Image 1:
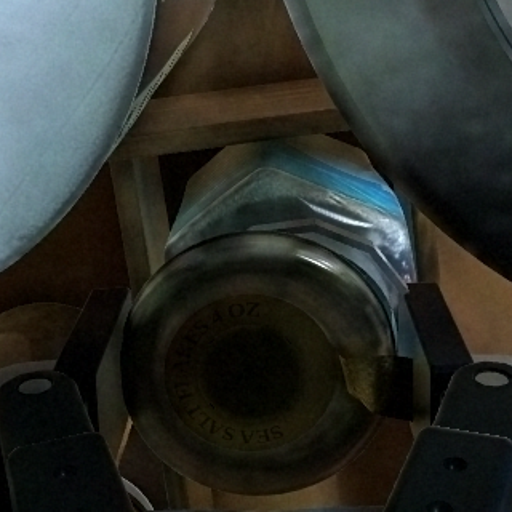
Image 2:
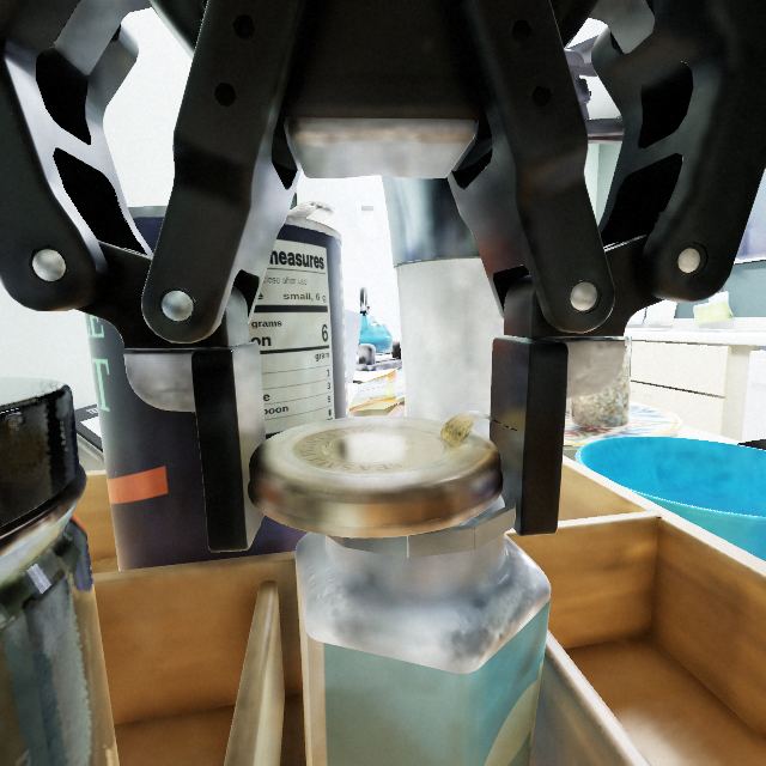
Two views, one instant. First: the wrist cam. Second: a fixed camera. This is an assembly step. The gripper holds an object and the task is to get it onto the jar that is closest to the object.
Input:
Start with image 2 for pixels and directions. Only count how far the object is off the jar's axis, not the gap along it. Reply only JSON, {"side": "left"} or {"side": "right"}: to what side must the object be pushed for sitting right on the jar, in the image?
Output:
{"side": "right"}
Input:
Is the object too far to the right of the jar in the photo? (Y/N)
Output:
N
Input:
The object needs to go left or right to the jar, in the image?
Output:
Right
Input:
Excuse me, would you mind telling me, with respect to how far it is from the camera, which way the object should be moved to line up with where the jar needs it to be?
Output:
Farther from the camera
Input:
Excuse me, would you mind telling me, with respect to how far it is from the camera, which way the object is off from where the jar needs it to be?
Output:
Too near the camera
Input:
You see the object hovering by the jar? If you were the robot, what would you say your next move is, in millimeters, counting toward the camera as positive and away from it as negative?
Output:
-3 mm
